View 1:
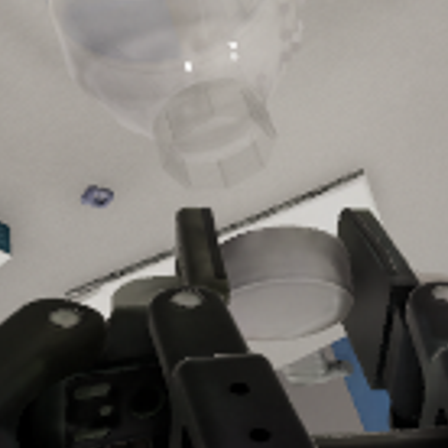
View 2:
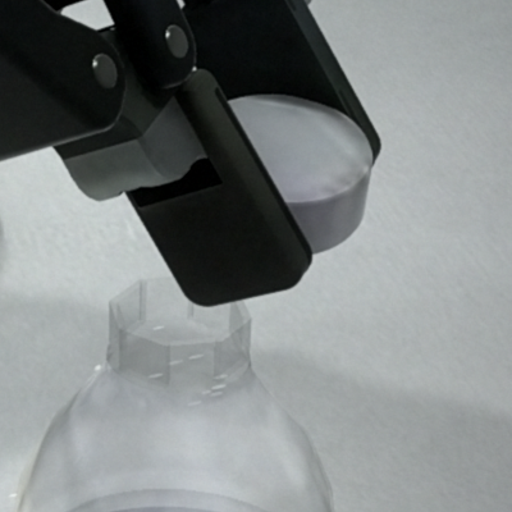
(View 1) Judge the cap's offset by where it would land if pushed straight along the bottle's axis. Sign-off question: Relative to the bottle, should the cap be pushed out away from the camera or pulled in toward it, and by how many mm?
In toward the camera, 15 mm

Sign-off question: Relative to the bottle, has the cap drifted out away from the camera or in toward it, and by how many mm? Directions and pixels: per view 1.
Out away from the camera, 15 mm

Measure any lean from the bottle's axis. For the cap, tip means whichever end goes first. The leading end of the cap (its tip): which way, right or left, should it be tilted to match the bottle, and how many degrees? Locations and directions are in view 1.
Left, 11°

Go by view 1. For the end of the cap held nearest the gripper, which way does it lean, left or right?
left

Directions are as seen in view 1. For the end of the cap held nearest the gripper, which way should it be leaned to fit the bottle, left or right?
right

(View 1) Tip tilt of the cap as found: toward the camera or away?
As found, the tip is tilted 4° toward the camera.

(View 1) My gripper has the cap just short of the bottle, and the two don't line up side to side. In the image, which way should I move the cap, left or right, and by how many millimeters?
Left, 4 mm

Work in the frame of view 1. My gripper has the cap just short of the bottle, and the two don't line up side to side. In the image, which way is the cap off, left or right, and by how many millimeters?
Right, 4 mm

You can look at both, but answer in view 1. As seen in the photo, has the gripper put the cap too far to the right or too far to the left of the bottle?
It has put it too far to the right.
